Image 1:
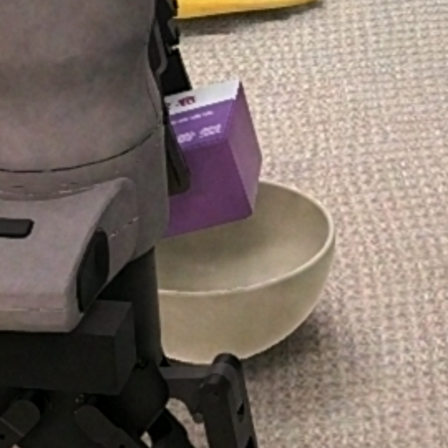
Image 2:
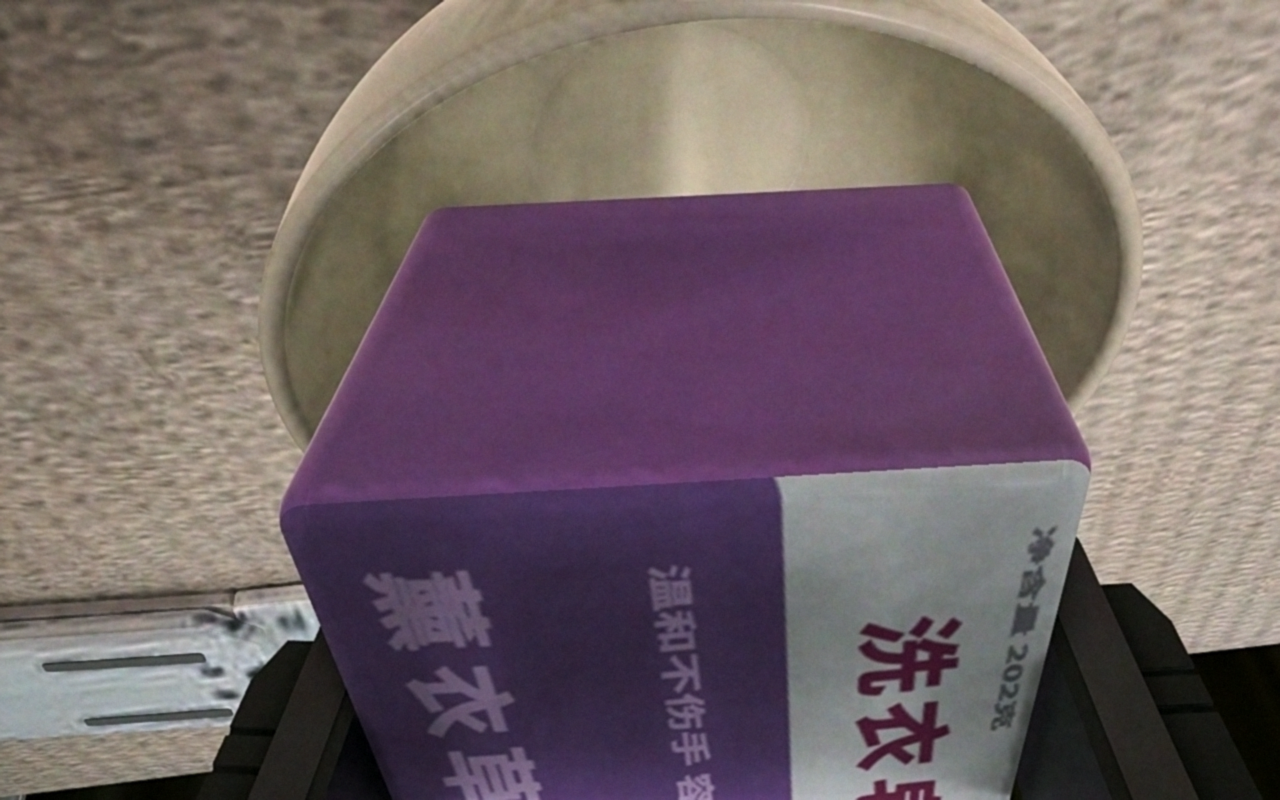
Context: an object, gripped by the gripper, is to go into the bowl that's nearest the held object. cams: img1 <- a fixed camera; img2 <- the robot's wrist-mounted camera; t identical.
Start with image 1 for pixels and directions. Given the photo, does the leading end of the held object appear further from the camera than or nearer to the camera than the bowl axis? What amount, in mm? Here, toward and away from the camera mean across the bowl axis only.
Nearer, 0.2 mm
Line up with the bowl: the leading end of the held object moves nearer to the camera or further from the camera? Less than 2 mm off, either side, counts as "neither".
neither
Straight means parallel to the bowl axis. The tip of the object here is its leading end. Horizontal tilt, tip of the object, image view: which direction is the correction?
Left
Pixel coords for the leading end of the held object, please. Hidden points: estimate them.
(188, 205)
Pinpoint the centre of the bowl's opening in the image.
(207, 231)
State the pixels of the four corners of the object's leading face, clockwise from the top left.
(120, 194), (263, 159), (258, 217), (110, 253)
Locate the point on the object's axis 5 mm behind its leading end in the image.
(184, 196)
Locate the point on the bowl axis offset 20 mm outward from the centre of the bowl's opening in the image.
(204, 194)
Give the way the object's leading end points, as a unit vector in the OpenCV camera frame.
[0.29, 0.84, 0.46]
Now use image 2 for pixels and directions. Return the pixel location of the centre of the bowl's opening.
(703, 385)
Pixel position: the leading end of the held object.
(707, 434)
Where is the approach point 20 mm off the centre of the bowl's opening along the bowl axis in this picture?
(720, 503)
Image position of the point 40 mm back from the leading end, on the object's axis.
(745, 692)
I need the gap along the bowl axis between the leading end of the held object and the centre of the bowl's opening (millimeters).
14.6 mm
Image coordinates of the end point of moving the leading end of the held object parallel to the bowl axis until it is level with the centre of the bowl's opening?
(695, 348)
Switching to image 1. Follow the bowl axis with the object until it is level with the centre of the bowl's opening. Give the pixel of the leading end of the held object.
(189, 233)
